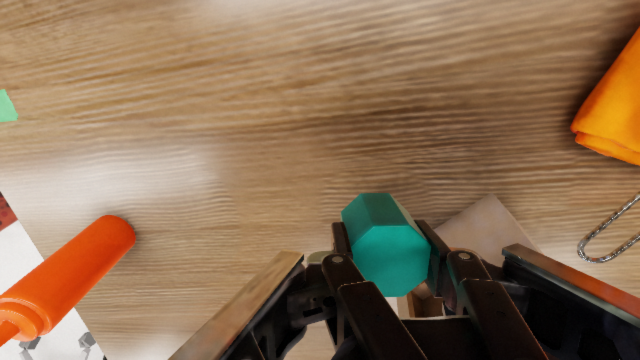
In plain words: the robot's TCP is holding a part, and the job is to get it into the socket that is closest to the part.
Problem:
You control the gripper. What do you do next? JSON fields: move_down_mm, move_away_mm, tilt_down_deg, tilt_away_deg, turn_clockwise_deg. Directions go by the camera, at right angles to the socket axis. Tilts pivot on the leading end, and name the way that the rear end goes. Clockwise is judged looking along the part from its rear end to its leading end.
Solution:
{"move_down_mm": 0.2, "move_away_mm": -2.4, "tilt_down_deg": -1, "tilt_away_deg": 2, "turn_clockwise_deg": 11}
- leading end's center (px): (404, 262)
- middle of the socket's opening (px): (445, 303)
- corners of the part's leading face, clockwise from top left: (382, 253), (406, 233), (431, 275), (401, 299)
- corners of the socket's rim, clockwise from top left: (410, 290), (466, 258), (494, 320), (421, 354)
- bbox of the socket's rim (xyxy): [410, 258, 494, 354]
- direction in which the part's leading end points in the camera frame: [0.71, 0.66, 0.23]
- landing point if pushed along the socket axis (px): (443, 300)
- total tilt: 2°
